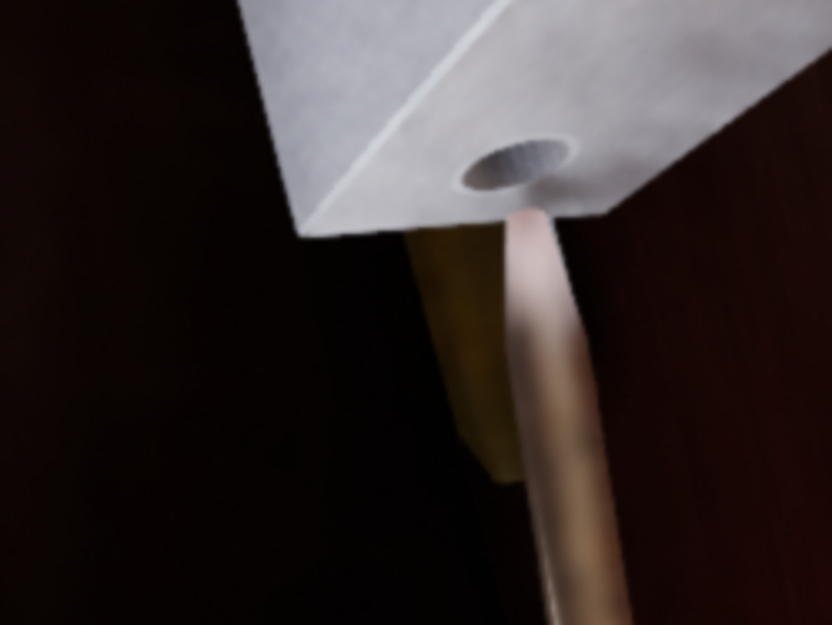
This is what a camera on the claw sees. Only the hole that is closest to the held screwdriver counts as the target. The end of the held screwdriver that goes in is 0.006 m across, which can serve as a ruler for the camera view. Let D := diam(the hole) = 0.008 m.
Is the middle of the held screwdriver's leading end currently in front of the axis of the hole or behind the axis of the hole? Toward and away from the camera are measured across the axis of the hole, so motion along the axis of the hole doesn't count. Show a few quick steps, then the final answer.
Leading end at (525, 215), hole at (516, 165)
Gap along the axis ≈ 1.7 mm
Pushed straight in, it lands at (519, 195)
Its miss has a component of 29.5 px away from the viewer
Scale that way ≈ 4.64 px/mm
Offset = 29.5 / 4.64 = 6.4 mm
=> Behind

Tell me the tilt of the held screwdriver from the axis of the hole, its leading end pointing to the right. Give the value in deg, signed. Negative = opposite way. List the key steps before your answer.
Leading end at (525, 215)
20 mm back along its center line: (566, 475)
If it were straight, that would be at (606, 466)
The difference has a component of 40.2 px to the left
At about 13.75 px/mm, that's 40.2 / 13.75 = 2.9 mm
Its tail end leans asin(2.9 / 20) = 8° that way, so its leading end points to the right
=> +8

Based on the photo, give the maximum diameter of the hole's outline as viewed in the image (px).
113 px

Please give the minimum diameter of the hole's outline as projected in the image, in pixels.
40 px

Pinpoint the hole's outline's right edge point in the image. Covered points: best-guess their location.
(570, 148)

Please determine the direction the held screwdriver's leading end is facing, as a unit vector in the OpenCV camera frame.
[-0.15, -0.98, 0.15]

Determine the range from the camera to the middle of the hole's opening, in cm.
8.1 cm

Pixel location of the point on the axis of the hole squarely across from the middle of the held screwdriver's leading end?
(523, 187)
